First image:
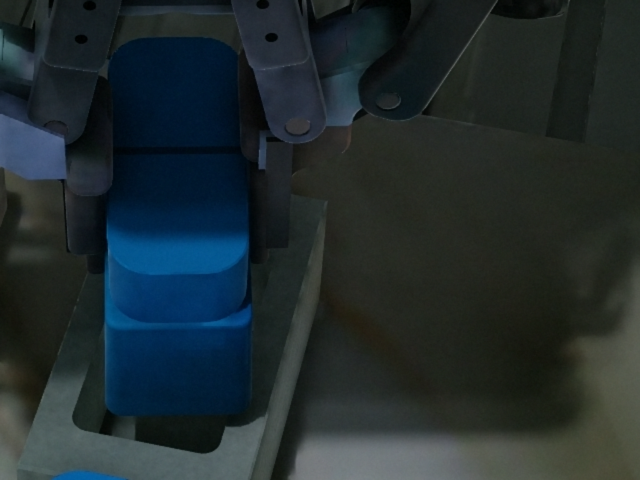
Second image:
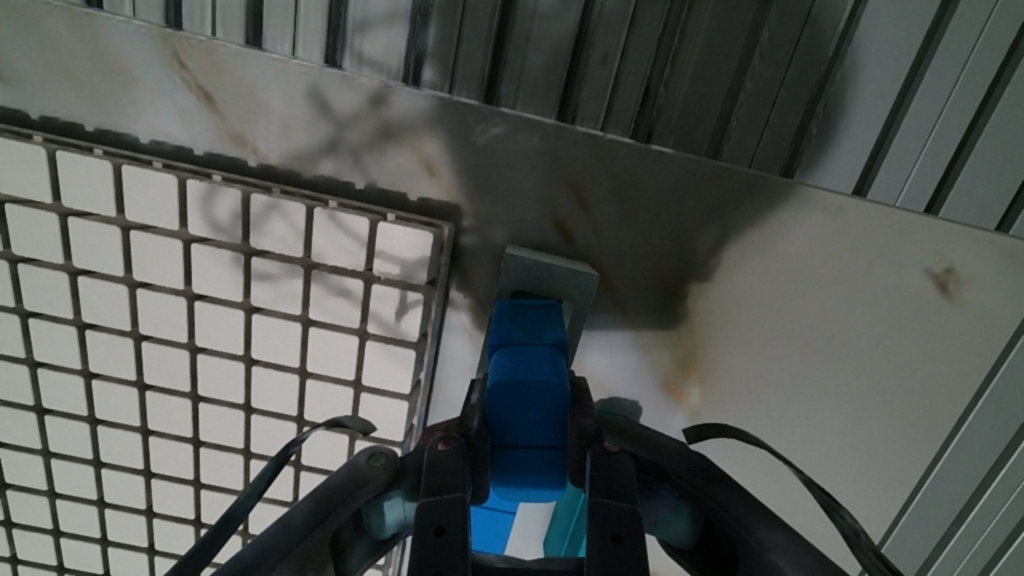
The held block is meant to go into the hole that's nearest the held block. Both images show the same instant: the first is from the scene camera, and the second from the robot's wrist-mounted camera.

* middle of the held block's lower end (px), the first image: (176, 292)
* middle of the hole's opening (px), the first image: (177, 332)
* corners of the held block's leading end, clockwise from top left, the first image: (105, 177), (243, 176), (252, 414), (105, 417)
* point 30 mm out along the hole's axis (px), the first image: (178, 245)
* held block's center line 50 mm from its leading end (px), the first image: (176, 168)
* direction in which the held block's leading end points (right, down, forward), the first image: [-0.05, 0.55, 0.84]
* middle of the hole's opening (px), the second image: (528, 351)
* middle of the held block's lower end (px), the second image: (528, 356)
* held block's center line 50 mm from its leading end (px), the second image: (528, 433)
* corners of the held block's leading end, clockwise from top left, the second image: (493, 299), (562, 299), (557, 405), (499, 404)
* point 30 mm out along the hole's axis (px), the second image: (529, 379)
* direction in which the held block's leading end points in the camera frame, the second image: [0.04, -0.39, 0.92]
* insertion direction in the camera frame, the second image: [0.03, -0.24, 0.97]
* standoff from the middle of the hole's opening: 10.9 mm
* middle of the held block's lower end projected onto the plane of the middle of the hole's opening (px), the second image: (527, 347)
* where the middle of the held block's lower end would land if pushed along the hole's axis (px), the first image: (175, 323)
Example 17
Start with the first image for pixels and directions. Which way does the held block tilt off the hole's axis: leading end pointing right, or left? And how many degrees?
right, 1°
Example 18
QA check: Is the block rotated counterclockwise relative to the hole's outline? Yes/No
Yes
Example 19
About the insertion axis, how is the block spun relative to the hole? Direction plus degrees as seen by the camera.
CCW 15°
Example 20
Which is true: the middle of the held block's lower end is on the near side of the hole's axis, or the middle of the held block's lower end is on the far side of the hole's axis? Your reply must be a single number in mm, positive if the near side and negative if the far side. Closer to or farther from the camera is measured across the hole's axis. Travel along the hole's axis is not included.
-2.6
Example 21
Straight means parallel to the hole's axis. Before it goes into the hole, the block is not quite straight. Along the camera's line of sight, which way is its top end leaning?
Toward the camera
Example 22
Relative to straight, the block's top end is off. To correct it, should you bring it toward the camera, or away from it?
away
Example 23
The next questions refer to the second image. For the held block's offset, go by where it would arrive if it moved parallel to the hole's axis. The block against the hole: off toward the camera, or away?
toward the camera
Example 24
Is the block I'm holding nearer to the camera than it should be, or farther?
It's nearer than it should be.
